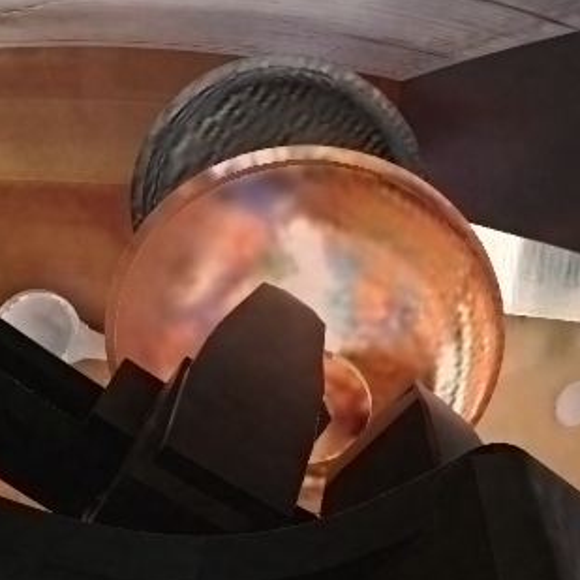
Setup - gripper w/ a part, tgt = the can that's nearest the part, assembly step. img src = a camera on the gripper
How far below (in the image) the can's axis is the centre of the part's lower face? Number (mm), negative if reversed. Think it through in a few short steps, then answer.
Leading end at (305, 353), can at (281, 205)
Gap along the axis ≈ 16.9 mm
Pushed straight on, it lands at (298, 327)
Its miss has a component of 123.5 px toward the bottom of the picture
Scale that way ≈ 4.34 px/mm
Offset = 123.5 / 4.34 = 28.5 mm
So: +28.5

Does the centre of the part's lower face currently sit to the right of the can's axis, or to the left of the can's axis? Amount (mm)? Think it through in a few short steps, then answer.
Leading end at (305, 353), can at (281, 205)
Gap along the axis ≈ 16.9 mm
Pushed straight on, it lands at (298, 327)
Its miss has a component of 15.6 px to the right
Scale that way ≈ 4.45 px/mm
Offset = 15.6 / 4.45 = 3.5 mm
So: 3.5 mm right

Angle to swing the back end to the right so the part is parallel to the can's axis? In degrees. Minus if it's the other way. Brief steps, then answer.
Leading end at (305, 353)
10 mm back along its center line: (306, 375)
If it were straight, that would be at (310, 372)
The difference has a component of 4.5 px to the left
At about 5.26 px/mm, that's 4.5 / 5.26 = 0.9 mm
Its back end leans asin(0.9 / 10) = 5° that way, so its leading end points to the right
So: +5
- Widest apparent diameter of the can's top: 301 px
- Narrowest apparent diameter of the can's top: 293 px
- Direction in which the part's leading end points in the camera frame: [-0.03, -0.40, 0.91]
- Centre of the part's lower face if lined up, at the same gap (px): (286, 215)
